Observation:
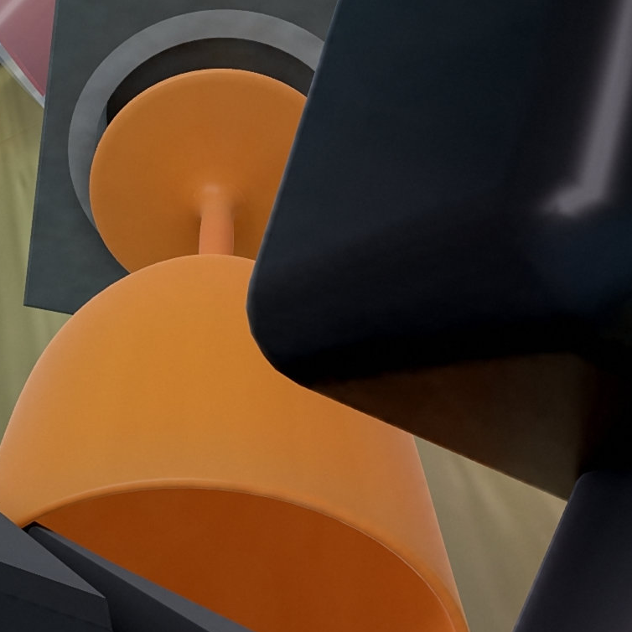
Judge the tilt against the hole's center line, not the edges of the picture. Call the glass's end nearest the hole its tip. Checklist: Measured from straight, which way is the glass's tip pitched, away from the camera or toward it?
The tip is pitched 2° away from the camera.

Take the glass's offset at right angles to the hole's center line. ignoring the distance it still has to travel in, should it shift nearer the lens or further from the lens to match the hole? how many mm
nearer the lens, 3.1 mm

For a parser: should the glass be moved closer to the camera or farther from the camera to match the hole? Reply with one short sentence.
It should be moved closer to the camera.

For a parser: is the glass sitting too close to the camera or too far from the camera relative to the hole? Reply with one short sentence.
It is too far from the camera.
